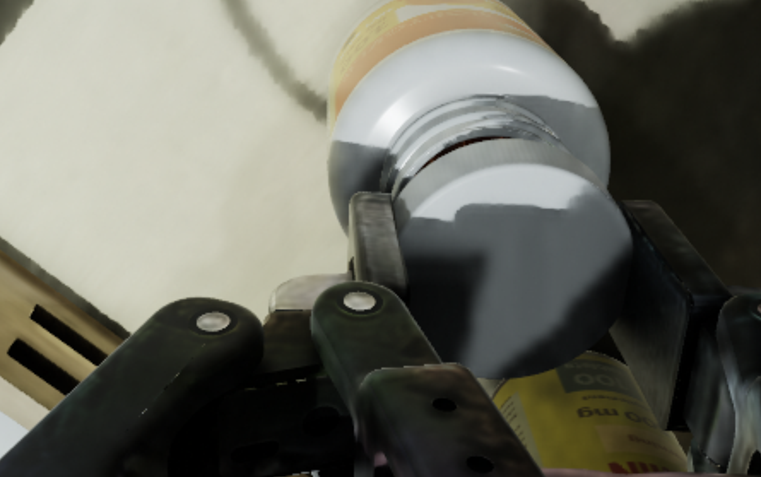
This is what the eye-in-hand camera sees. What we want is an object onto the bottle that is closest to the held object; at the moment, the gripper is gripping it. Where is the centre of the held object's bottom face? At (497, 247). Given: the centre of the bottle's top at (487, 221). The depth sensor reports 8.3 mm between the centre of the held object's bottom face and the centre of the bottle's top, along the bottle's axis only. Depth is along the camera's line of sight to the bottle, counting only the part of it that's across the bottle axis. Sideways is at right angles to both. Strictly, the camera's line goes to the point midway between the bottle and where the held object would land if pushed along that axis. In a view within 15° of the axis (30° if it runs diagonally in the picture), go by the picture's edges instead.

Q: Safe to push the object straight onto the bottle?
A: Not yet. Swing the object's rear end 5° toward the viewer, pivoting on its leading end. Move the object 0.17 cm toward the viewer. Then guide it straight on.
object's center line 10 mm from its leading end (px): (509, 276)
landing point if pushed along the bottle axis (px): (490, 229)
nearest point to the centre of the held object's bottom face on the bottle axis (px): (495, 239)
